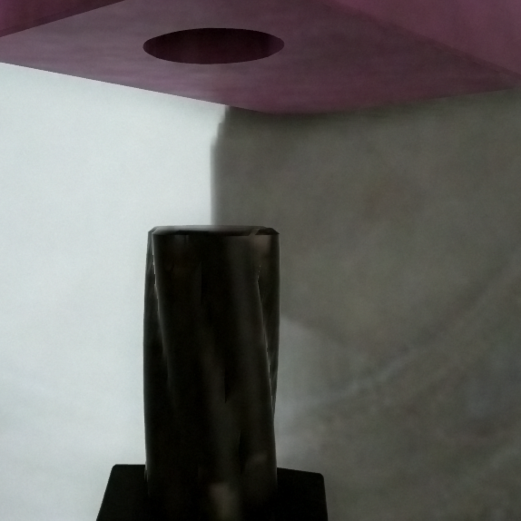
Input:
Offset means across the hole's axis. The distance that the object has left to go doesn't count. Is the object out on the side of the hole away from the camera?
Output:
No
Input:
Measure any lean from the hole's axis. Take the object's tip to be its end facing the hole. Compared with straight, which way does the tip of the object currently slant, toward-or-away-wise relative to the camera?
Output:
Toward the camera
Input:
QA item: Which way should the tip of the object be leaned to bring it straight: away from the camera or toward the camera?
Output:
The tip should be leaned 3° away from the camera.
